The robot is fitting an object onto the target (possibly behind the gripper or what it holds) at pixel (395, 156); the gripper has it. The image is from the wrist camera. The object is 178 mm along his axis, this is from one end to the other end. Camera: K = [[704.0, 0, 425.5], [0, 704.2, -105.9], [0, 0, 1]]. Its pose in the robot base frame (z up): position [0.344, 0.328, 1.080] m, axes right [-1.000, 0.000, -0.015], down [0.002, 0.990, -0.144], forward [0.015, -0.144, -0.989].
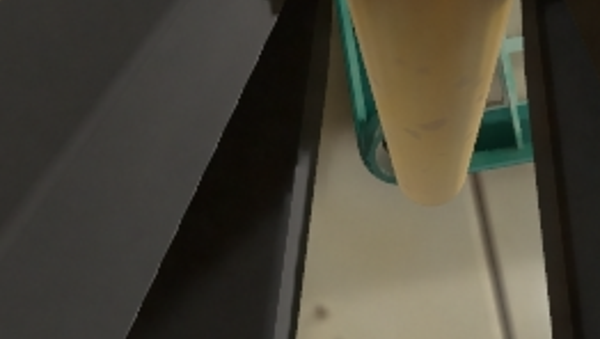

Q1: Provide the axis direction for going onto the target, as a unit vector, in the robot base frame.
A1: [0.00, 0.00, -1.00]
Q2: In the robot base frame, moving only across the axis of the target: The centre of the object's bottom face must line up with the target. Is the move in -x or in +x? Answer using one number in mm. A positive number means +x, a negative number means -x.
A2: 10.3
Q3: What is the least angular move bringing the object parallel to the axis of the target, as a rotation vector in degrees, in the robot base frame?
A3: [-22, 0, 0]
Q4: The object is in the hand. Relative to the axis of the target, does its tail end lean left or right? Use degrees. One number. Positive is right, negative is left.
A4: 0
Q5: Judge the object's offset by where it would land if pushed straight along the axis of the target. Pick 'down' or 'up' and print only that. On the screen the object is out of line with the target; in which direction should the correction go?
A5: up
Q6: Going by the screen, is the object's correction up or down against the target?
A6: The correction is up on the screen.
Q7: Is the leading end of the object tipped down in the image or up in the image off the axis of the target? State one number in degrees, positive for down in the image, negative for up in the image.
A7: 22
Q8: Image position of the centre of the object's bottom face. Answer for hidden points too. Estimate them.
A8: [431, 168]
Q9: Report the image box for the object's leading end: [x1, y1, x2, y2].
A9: [395, 132, 466, 206]
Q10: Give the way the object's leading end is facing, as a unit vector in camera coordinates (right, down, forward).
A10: [0.01, 0.50, 0.86]
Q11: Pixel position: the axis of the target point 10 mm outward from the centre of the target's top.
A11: [393, 164]
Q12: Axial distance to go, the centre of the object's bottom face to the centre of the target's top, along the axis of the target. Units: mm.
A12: Unclear when looking along the axis: probably 0 to 22 mm. A side view would help.
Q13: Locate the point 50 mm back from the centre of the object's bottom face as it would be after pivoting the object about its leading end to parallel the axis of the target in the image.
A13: [429, 226]
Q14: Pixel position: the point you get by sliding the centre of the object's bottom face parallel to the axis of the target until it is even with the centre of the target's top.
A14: [431, 160]
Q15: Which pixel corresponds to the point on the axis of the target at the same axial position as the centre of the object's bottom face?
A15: [394, 163]
